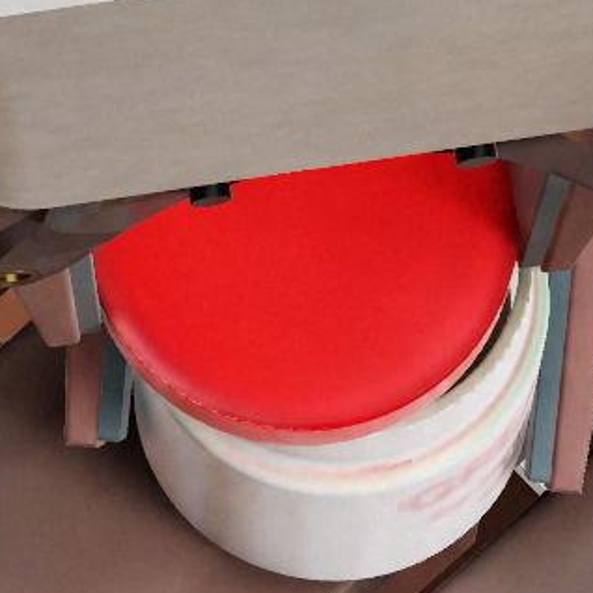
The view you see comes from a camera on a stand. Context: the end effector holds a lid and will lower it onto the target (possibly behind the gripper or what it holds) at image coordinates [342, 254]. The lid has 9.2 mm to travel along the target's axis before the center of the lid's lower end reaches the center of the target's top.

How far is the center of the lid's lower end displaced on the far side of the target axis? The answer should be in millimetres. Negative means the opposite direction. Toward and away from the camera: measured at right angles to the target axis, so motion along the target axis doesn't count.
-1
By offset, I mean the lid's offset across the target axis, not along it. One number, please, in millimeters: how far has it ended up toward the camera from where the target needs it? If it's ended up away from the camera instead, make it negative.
+1 mm
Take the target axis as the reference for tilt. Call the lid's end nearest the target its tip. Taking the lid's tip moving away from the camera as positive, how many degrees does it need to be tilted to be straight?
-9°
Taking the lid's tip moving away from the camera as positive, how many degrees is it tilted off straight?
9°
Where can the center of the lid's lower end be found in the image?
(300, 235)
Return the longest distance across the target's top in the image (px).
384 px
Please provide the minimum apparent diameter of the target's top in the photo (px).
357 px
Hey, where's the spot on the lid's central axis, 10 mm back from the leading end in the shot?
(301, 218)
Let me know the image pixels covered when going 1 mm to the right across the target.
7.6
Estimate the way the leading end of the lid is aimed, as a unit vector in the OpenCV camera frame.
[-0.05, 0.14, 0.99]
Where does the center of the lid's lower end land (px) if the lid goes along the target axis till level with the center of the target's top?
(298, 260)
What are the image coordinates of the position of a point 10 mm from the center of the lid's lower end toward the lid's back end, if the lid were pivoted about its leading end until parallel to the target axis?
(301, 207)
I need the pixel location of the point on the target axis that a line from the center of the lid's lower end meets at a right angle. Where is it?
(344, 229)
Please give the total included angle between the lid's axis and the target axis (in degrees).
9°
